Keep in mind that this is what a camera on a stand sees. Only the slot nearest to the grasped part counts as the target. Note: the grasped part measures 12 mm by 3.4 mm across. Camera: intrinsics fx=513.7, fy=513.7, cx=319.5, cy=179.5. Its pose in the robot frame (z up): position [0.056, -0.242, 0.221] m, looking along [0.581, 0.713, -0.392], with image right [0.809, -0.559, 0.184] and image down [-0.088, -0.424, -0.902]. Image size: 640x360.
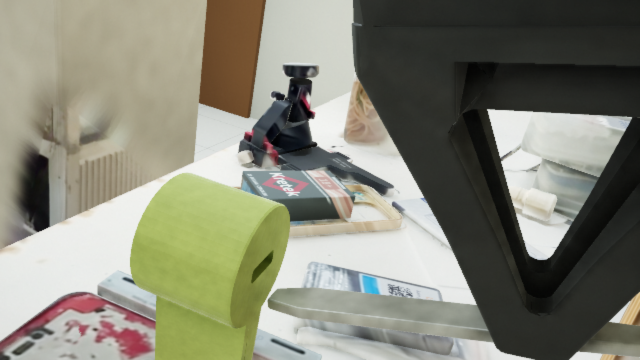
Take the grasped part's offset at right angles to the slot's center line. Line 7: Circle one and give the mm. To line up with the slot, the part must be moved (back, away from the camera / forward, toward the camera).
Forward, toward the camera, 6 mm
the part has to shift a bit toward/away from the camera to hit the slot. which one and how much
toward, 6 mm
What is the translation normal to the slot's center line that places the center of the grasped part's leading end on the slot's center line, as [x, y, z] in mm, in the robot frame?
[-0.4, -0.3, 9.5]
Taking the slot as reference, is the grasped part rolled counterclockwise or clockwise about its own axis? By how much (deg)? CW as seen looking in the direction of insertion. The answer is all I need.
0°
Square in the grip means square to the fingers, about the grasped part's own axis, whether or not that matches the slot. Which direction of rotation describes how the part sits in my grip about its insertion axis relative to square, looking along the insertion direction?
Clockwise
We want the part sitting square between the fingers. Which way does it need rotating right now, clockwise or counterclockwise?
It needs rotating counterclockwise, by 4°.
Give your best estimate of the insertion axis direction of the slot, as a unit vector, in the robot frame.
[-0.57, 0.82, 0.00]
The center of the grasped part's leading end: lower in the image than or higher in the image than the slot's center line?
Lower
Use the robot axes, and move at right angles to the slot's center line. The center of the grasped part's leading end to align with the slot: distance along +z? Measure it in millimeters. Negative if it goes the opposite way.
10
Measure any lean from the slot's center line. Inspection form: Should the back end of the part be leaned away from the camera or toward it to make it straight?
The back end should be leaned 13° away from the camera.
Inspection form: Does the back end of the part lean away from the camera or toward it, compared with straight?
The back end leans 13° toward the camera.
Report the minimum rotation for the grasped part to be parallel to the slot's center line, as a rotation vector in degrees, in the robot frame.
[15, 10, 2]
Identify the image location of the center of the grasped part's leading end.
(271, 298)
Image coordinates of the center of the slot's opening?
(262, 266)
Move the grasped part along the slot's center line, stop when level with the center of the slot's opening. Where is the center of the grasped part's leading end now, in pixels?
(259, 293)
